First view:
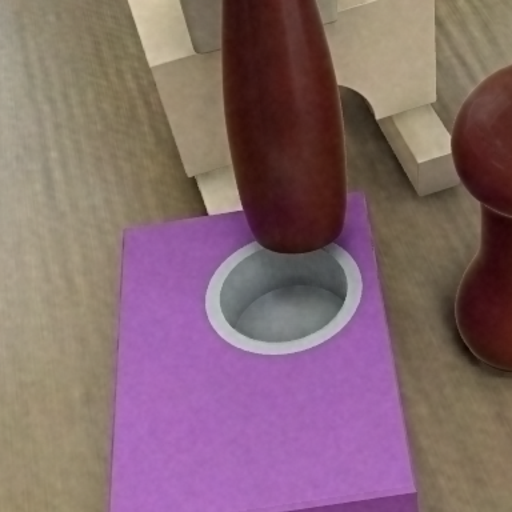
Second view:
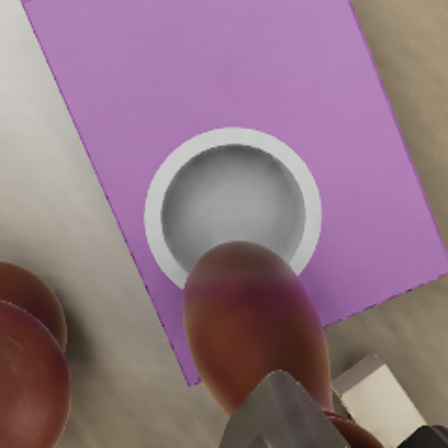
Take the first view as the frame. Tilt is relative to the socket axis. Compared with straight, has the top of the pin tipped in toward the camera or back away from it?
It has tipped 11 degrees back away from the camera.

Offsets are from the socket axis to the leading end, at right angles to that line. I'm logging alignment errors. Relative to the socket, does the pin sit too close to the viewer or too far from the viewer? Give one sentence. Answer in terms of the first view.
It sits too far from the viewer.

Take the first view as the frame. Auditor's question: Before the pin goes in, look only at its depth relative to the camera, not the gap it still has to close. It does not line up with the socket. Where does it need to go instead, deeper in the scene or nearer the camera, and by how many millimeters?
Nearer the camera, 9.5 mm

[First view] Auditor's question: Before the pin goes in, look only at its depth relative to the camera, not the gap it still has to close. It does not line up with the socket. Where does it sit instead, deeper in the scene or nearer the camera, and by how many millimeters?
Deeper in the scene, 9.5 mm

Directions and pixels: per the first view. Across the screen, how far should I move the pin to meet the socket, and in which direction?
5.1 mm to the left

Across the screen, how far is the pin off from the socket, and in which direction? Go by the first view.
5.1 mm to the right

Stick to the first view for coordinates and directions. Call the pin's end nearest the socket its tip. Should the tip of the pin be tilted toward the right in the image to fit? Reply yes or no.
yes

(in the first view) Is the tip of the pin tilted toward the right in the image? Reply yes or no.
no

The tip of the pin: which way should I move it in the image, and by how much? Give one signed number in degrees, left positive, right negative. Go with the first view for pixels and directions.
-4°
